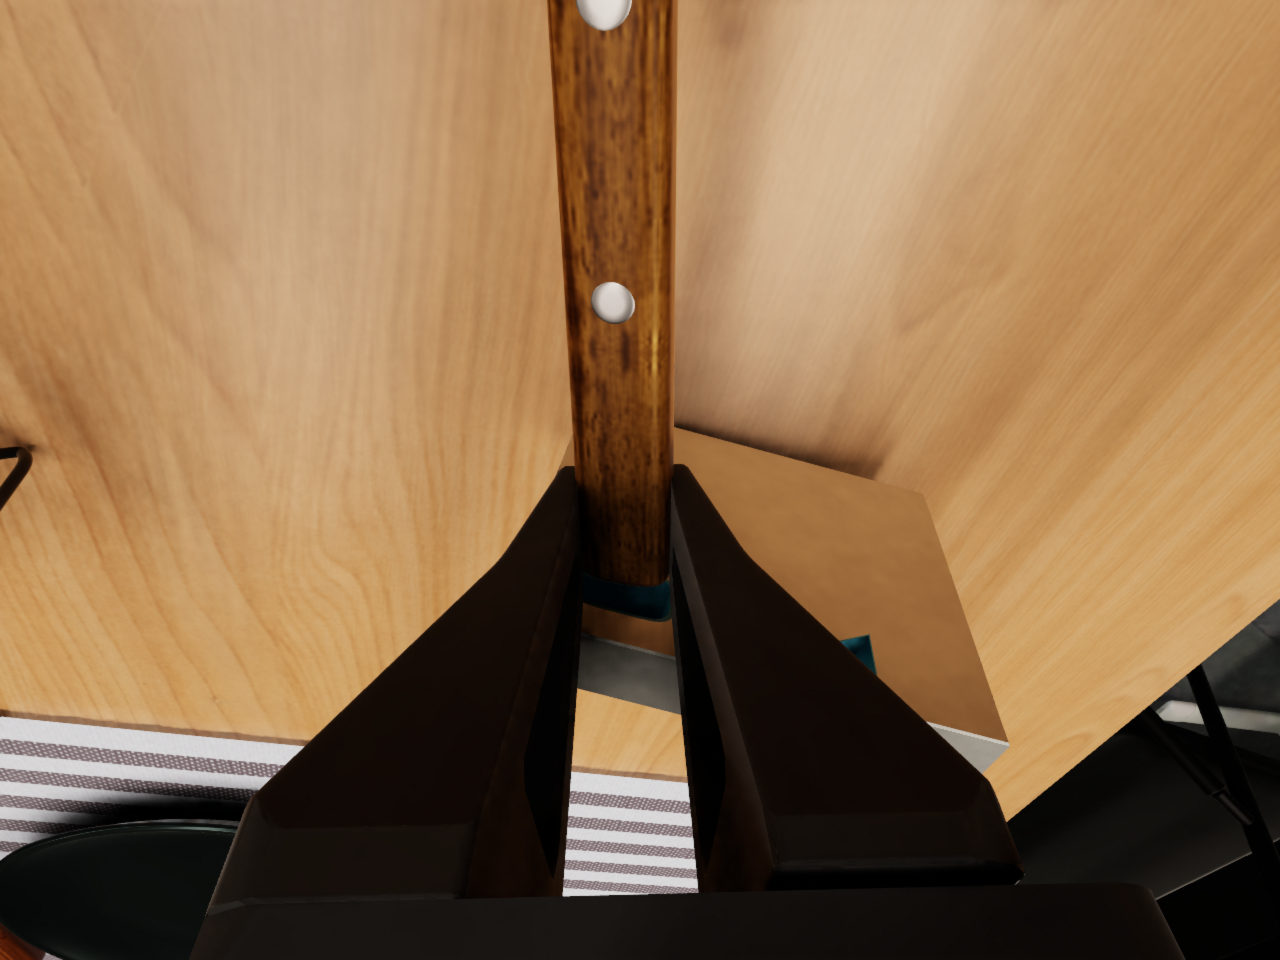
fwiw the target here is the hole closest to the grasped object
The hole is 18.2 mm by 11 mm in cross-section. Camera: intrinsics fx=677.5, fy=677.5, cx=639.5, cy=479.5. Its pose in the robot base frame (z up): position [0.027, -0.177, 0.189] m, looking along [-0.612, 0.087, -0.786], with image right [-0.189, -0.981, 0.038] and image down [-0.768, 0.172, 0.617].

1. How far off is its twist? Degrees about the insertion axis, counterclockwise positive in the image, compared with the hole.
-3
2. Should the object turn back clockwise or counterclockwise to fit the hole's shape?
counterclockwise
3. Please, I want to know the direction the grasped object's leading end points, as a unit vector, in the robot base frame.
[-0.98, 0.18, 0.00]
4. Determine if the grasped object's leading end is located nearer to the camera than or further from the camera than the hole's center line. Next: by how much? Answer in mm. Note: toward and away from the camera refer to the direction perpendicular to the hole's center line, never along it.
further, 1.7 mm
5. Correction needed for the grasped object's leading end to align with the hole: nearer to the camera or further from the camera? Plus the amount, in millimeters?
nearer, 1.7 mm
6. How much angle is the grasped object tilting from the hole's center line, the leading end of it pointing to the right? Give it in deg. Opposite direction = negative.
13
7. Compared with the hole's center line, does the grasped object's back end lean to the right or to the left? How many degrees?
left, 13°
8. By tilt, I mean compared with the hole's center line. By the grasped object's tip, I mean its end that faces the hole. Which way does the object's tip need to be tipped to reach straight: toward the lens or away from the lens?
Toward the lens, by 3°.
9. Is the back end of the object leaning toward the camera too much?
Yes
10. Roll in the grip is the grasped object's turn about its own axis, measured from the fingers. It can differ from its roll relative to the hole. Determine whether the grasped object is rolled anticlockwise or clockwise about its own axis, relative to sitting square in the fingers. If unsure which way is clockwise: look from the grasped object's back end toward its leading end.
clockwise
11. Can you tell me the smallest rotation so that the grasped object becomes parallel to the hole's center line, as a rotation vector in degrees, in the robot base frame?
[0, 0, -13]
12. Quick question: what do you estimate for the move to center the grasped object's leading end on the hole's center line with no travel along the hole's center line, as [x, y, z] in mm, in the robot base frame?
[0.0, -0.1, 1.8]
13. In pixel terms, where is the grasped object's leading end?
(627, 573)
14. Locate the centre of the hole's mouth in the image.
(624, 590)
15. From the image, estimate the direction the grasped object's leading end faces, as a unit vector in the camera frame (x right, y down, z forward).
[0.01, 0.78, 0.62]
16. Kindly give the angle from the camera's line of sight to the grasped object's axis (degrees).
44°
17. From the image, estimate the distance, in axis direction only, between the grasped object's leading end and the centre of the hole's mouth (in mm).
2.7 mm
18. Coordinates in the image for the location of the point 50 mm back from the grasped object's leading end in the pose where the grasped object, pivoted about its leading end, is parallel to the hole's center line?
(698, 340)
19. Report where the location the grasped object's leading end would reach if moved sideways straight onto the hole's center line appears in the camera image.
(627, 580)
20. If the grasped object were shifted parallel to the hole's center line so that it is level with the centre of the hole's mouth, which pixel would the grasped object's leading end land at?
(624, 583)
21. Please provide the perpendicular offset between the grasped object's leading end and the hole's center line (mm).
1.8 mm
